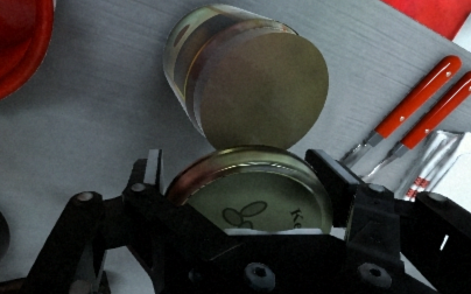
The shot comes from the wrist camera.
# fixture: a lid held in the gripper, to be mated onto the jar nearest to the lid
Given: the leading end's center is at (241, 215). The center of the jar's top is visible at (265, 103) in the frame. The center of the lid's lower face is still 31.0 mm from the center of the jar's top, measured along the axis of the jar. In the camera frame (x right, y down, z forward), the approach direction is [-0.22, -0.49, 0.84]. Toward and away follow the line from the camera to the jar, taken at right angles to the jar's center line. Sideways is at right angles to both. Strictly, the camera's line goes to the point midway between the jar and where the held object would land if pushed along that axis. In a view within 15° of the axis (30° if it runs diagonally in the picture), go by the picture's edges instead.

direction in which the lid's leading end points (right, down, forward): [-0.02, -0.48, 0.87]
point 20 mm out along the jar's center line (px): (287, 121)
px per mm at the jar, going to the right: 2.1
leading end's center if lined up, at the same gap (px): (301, 133)
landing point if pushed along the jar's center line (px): (219, 175)

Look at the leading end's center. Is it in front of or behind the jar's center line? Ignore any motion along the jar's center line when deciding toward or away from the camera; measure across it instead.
behind

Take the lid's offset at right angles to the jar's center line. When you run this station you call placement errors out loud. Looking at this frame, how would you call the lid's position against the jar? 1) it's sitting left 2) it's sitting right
1

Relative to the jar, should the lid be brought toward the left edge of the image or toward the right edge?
It should be brought toward the right edge.

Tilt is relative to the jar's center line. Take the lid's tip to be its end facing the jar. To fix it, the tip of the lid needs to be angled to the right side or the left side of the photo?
It needs to be angled to the left side.

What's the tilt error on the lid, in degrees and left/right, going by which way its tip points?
8° right

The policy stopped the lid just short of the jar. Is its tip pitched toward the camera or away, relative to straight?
Its tip is pitched away from the camera.

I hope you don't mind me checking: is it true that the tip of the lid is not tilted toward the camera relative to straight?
Yes
